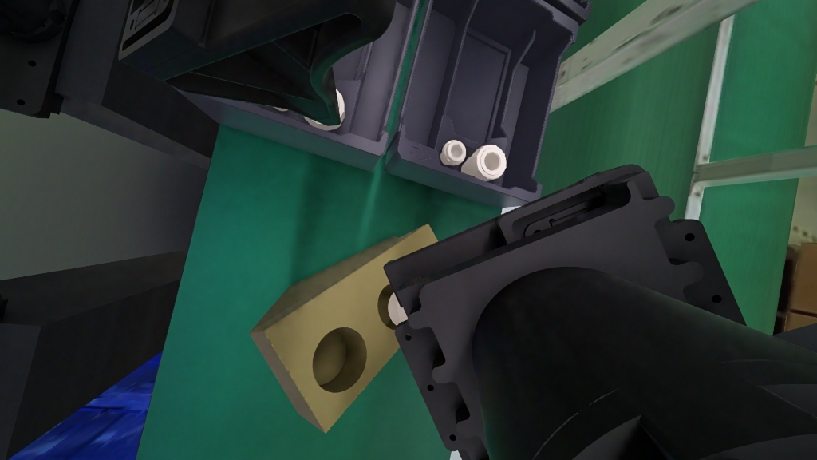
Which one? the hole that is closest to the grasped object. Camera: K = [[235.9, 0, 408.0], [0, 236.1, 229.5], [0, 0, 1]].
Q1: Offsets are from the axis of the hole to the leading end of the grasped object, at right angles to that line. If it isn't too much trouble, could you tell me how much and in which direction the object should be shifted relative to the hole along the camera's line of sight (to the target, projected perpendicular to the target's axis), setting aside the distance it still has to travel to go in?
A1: 2 mm toward the camera

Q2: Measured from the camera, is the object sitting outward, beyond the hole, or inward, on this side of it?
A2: Outward

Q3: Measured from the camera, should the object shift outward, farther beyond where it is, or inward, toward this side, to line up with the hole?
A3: Inward

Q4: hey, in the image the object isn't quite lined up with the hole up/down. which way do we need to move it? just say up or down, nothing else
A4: up

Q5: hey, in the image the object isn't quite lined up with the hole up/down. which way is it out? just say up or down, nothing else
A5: down

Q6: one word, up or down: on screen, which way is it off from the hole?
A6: down
